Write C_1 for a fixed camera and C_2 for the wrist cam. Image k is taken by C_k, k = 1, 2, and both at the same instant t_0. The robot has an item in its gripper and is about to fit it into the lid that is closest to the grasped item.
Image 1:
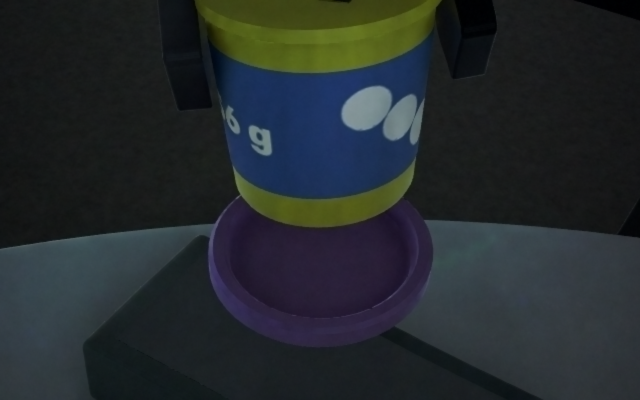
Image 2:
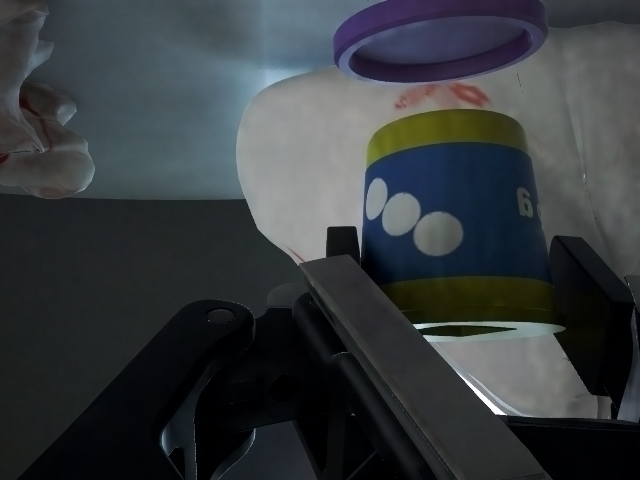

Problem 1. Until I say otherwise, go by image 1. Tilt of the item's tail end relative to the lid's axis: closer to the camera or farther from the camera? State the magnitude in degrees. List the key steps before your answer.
If it were straight, the item would be seen about 47° from end-on
It's seen about 56° from end-on
Its tail end leans 56 - 47 = 9° farther from the camera, so its leading end points closer to the camera
Answer: 9° farther
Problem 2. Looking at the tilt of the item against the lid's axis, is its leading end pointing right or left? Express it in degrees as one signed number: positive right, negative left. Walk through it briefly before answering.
Leading end at [325, 177]
30 mm back along its center line: [319, 50]
If it were straight, that would be at [329, 64]
The difference has a component of 10.9 px left
At about 5.11 px/mm, that's 10.9 / 5.11 = 2.1 mm
Its tail end leans asin(2.1 / 30) = 4° that way, so its leading end points right
Answer: 4
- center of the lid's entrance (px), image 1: [320, 242]
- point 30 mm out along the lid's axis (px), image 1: [325, 143]
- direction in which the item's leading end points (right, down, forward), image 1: [0.04, 0.82, 0.57]
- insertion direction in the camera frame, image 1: [-0.03, 0.72, 0.70]
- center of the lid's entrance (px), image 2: [438, 54]
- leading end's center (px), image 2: [444, 139]
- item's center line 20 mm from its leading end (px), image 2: [449, 218]
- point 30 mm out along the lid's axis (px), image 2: [447, 176]
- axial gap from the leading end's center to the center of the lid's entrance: 20.9 mm
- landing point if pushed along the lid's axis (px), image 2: [438, 55]
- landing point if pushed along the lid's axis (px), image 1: [322, 244]
